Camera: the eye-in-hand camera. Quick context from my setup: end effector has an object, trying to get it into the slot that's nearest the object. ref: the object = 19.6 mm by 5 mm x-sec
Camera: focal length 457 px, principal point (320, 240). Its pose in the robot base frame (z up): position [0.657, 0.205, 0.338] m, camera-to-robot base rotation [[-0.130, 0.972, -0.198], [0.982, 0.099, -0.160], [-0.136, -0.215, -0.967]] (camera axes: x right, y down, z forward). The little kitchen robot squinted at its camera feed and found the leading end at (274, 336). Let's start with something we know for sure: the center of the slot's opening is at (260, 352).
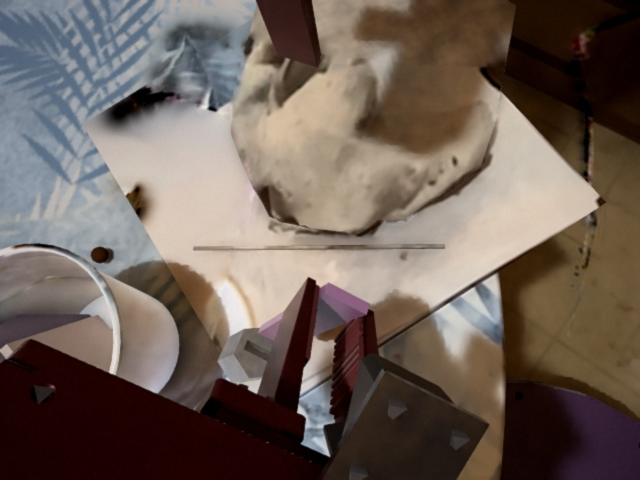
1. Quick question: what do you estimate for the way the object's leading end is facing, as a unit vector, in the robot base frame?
[0.20, -0.47, -0.86]

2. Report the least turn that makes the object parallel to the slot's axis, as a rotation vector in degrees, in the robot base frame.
[-5, -2, 0]

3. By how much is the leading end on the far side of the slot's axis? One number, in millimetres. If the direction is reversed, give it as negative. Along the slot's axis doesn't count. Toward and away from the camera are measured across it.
3.6

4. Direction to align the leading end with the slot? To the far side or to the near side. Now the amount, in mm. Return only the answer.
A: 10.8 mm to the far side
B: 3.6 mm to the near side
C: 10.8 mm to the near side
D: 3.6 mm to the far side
B

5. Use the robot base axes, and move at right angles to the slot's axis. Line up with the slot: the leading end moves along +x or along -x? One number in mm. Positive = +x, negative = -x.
6.3

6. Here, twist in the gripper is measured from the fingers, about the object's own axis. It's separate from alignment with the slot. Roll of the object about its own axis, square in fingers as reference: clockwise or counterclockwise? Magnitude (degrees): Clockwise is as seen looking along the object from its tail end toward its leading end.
1 deg counterclockwise

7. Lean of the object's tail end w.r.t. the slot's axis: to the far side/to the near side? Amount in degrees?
5 deg to the near side

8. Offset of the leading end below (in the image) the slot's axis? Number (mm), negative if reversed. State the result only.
-5.5

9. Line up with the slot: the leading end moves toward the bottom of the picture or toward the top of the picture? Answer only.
down

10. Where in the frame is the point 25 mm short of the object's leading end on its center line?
(287, 329)

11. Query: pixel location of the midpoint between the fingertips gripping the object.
(328, 312)

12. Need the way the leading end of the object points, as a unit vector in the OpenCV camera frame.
[-0.38, 0.33, 0.87]

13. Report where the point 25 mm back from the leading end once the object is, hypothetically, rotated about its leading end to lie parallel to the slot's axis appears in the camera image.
(291, 328)

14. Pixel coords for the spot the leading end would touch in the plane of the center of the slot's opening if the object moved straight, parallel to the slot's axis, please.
(261, 341)
